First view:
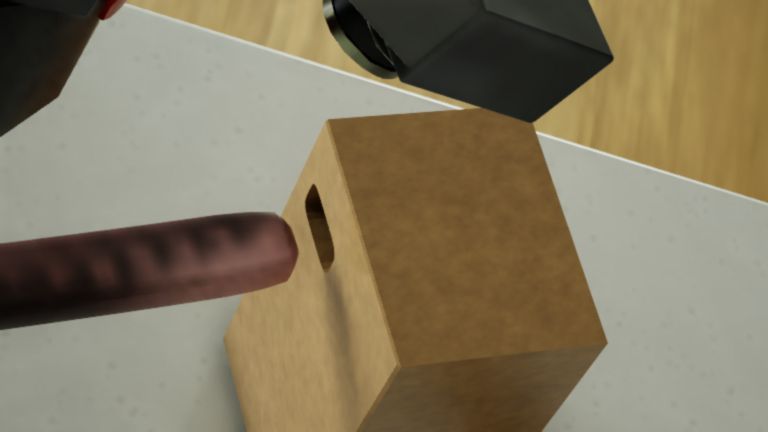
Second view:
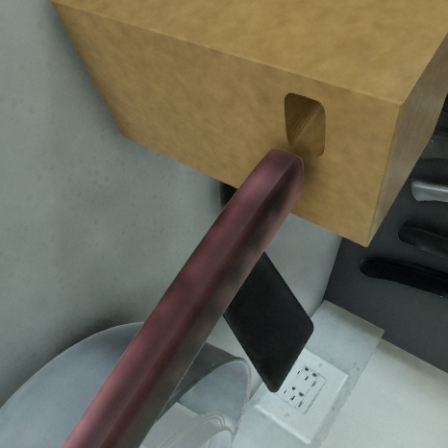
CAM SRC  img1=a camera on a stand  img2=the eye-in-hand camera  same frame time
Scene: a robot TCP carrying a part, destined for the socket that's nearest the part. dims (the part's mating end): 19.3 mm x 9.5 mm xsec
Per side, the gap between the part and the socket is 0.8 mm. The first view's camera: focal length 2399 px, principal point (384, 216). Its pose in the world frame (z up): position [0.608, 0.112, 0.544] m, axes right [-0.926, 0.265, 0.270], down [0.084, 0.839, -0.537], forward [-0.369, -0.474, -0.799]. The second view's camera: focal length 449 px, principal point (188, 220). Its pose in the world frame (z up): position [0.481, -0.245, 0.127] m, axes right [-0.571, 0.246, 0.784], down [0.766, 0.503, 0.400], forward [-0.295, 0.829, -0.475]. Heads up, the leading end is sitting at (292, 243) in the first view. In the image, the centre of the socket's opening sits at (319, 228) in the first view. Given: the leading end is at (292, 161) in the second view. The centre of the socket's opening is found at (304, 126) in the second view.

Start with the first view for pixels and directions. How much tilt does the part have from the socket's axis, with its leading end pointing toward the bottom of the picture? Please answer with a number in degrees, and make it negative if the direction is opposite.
-4
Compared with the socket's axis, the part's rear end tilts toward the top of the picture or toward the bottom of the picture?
Down
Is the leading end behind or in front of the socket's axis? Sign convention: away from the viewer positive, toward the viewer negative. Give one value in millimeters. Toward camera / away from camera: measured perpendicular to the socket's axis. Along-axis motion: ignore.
-3
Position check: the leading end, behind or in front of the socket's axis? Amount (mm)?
In front, 3 mm
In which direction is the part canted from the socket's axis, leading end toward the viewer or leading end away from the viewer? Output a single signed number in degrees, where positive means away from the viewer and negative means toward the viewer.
0
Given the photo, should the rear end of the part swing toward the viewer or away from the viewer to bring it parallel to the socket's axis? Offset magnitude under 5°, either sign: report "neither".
neither
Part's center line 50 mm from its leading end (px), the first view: (85, 280)
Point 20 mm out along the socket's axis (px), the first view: (238, 236)
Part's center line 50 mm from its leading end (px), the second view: (176, 329)
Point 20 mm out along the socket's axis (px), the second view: (262, 186)
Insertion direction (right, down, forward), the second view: [0.57, -0.77, 0.30]
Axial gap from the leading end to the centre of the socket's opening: 8 mm
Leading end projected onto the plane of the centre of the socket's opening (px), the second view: (309, 138)
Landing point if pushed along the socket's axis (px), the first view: (325, 240)
